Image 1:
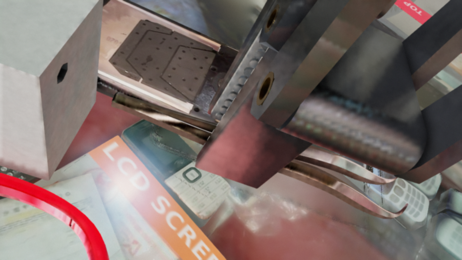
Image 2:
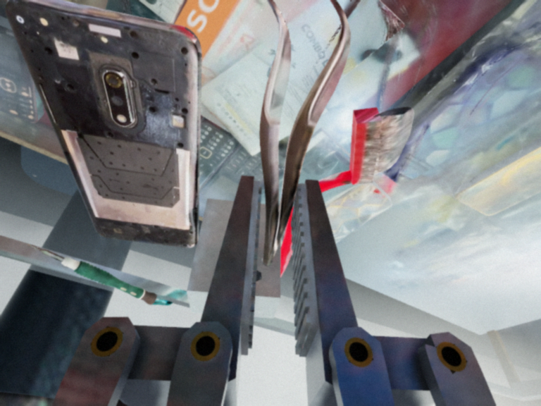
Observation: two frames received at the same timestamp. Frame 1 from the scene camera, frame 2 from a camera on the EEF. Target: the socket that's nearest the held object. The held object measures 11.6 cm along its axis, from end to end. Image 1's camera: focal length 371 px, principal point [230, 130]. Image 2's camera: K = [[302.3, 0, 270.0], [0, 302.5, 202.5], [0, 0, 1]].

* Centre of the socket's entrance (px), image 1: [62, 73]
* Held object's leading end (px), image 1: [113, 98]
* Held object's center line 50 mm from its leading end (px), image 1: [250, 146]
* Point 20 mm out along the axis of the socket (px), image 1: [119, 93]
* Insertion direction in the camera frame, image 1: [-0.93, -0.34, -0.14]
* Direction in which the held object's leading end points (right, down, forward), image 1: [-0.93, -0.33, -0.15]
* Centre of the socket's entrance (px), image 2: [254, 275]
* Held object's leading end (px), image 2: [267, 261]
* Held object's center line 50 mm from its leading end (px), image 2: [279, 193]
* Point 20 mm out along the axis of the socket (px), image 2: [257, 256]
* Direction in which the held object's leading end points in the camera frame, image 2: [-0.10, 0.66, 0.75]
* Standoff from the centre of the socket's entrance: 20 mm
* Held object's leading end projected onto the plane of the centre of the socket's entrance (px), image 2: [263, 280]
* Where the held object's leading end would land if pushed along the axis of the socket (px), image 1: [55, 77]
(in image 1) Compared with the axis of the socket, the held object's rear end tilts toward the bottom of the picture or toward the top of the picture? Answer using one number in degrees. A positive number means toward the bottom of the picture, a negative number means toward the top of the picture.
-0.5
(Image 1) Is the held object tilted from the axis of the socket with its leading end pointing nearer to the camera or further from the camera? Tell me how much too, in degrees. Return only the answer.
Nearer, 0.9°
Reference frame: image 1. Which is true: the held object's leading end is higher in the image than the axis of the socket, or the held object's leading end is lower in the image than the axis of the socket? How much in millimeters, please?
Lower, 2 mm
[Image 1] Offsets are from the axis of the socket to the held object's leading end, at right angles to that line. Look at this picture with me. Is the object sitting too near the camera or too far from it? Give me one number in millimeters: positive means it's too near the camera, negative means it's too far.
+5 mm
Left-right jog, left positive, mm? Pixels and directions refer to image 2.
5 mm
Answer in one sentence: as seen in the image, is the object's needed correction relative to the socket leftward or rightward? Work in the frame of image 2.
Its needed correction is leftward.
